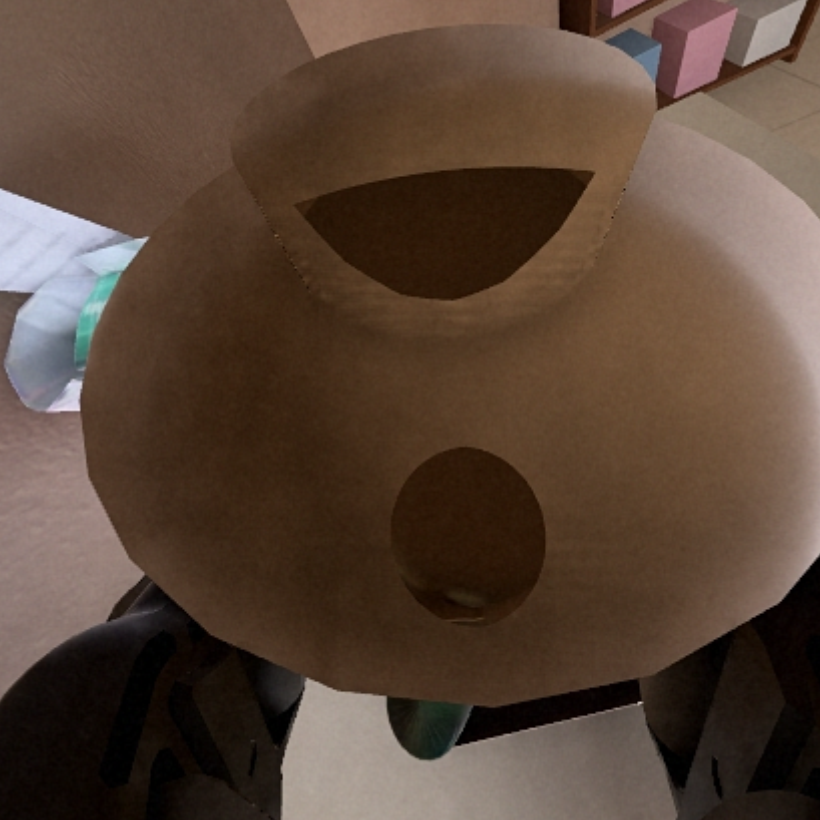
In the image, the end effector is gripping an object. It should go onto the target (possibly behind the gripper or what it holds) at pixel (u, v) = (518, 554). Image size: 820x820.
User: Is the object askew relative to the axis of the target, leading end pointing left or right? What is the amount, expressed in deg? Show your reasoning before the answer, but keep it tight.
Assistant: Leading end at (464, 500)
50 mm back along its center line: (461, 460)
If it were straight, that would be at (412, 467)
The difference has a component of 47.3 px right
At about 3.84 px/mm, that's 47.3 / 3.84 = 12.3 mm
Its back end leans asin(12.3 / 50) = 14° that way, so its leading end points left
Answer: 14° left
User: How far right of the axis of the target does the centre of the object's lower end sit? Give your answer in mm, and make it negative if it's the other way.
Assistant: -8.2
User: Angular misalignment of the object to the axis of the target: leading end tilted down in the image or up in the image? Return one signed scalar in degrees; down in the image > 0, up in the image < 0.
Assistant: 1
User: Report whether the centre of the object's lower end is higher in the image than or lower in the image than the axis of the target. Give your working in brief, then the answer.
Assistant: Leading end at (464, 500), target at (518, 554)
Gap along the axis ≈ 78.6 mm
Pushed straight on, it lands at (500, 523)
Its miss has a component of 31.5 px up in the image
Scale that way ≈ 2.01 px/mm
Offset = 31.5 / 2.01 = 15.7 mm
Answer: higher
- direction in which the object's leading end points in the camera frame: [0.09, 0.51, 0.86]
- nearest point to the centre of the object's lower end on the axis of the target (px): (489, 547)
